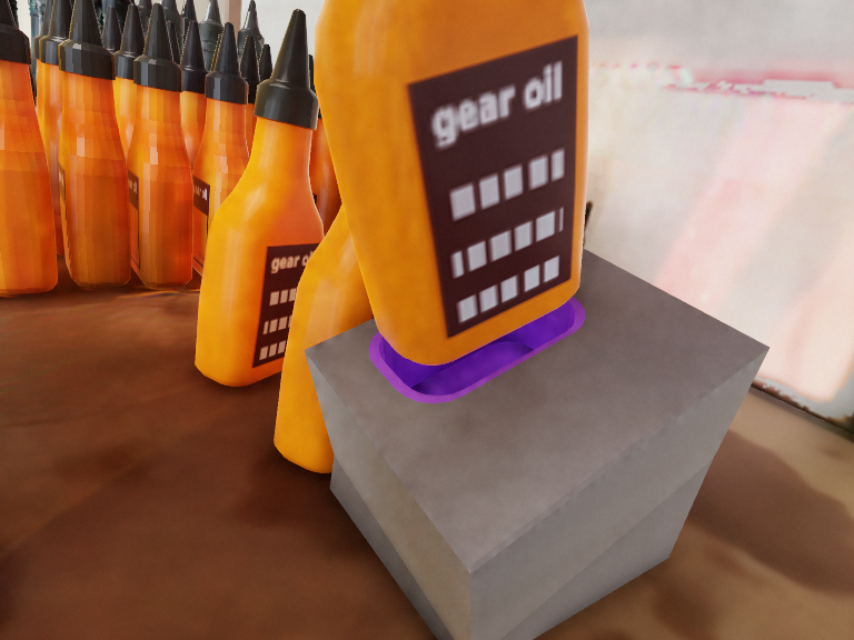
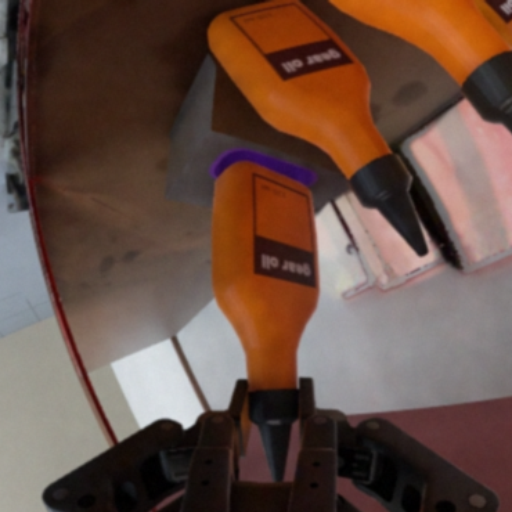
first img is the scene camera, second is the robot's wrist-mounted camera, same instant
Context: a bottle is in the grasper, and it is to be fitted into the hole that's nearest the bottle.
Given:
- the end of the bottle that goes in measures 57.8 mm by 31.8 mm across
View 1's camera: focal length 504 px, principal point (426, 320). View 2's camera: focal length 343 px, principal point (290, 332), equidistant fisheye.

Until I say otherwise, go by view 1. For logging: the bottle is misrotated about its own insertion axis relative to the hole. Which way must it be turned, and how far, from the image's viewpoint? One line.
counterclockwise 4.5 degrees
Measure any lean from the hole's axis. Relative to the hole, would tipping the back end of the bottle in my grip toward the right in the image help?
Yes
